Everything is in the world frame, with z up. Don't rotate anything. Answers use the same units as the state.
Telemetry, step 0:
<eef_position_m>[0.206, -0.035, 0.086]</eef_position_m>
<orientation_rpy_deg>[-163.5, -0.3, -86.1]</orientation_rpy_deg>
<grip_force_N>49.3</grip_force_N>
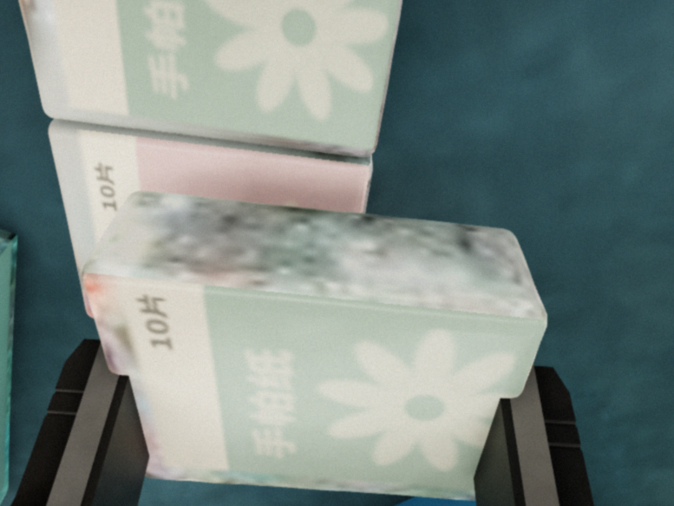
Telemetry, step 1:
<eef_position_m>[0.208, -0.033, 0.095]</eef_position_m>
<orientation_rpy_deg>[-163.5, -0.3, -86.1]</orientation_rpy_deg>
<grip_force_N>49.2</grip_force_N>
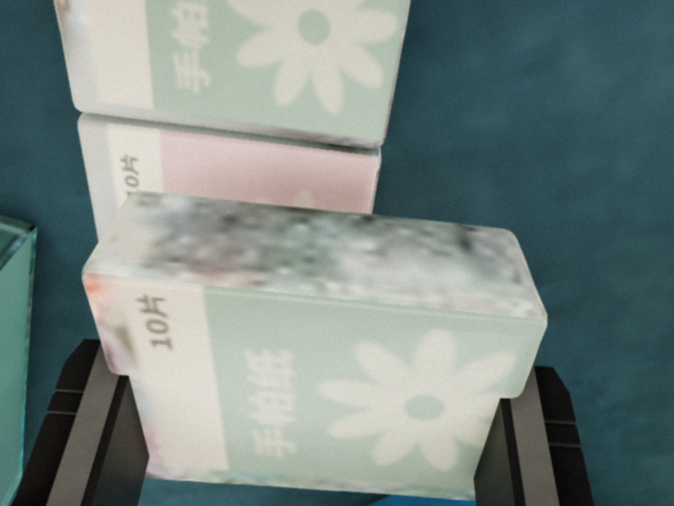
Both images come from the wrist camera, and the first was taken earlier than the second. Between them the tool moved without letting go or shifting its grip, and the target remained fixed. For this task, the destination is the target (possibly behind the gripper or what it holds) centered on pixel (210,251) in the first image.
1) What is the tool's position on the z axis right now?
0.095 m
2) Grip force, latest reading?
49.2 N
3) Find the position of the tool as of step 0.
[0.206, -0.035, 0.086]
